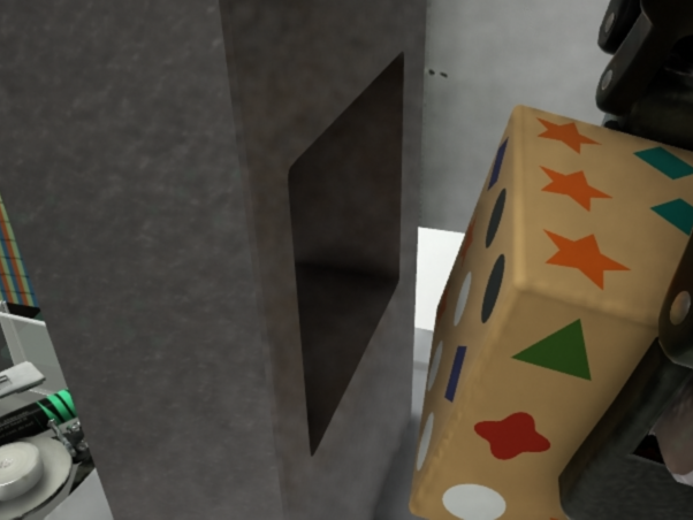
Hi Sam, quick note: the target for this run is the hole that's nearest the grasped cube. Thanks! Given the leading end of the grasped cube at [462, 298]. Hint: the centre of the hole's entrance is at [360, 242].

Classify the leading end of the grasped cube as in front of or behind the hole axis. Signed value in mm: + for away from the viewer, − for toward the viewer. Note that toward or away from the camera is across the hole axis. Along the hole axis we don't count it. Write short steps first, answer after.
Leading end at [462, 298], hole at [360, 242]
Gap along the axis ≈ 20.7 mm
Pushed straight in, it lands at [358, 279]
Its miss has a component of 5.1 px away from the viewer
Scale that way ≈ 1.41 px/mm
Offset = 5.1 / 1.41 = 3.6 mm
Final answer: 3.6
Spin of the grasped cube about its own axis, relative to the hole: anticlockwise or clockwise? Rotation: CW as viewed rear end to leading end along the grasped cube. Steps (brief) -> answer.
Across its leading end, its midline runs from [422, 395] to [514, 171]
Matched to the hole, that would run from [422, 398] to [514, 168]
So it's rolled about 2° anticlockwise
Final answer: Anticlockwise
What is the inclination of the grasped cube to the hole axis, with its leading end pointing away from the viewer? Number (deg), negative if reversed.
-15
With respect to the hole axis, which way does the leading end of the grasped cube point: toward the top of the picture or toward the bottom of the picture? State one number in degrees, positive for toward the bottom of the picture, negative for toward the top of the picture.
-6
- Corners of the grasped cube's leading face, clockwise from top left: [514, 100], [515, 280], [405, 515], [435, 307]
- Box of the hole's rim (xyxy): [286, 48, 404, 461]
